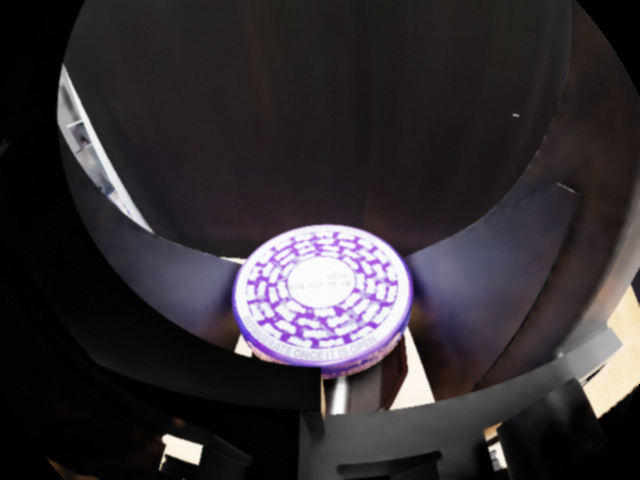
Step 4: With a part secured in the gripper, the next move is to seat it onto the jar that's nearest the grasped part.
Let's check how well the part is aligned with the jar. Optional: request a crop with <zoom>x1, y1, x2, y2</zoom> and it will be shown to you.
<zoom>160, 120, 520, 480</zoom>
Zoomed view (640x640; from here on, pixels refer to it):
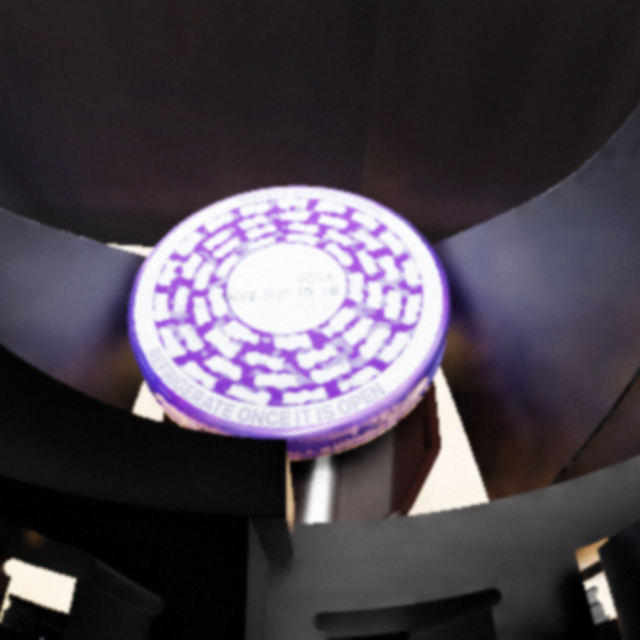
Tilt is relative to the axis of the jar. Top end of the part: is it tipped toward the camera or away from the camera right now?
away
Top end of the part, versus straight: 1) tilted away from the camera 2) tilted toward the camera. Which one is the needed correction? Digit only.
2
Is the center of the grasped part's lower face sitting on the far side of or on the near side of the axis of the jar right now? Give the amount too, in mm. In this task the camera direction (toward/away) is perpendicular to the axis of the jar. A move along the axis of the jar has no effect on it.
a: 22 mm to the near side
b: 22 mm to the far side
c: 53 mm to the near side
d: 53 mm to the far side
b
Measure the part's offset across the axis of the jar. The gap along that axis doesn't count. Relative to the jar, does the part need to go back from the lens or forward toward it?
Forward toward the lens, 22 mm.
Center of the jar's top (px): [300, 419]
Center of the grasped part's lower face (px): [288, 309]
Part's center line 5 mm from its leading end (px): [287, 294]
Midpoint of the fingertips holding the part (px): [286, 275]
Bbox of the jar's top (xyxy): [160, 297, 442, 558]
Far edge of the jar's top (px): [287, 296]
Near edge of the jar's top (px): [314, 561]
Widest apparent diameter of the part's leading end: 310 px
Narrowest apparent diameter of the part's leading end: 249 px
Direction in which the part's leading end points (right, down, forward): [0.07, 0.77, 0.63]
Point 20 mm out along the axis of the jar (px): [297, 391]
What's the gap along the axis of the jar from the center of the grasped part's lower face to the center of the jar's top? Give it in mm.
Hard to tell from nearly end-on: probably 5 to 16 mm. A look from the side would help.
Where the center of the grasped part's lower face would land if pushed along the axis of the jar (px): [290, 326]
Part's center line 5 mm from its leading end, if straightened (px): [287, 297]
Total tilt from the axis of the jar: 9.7°
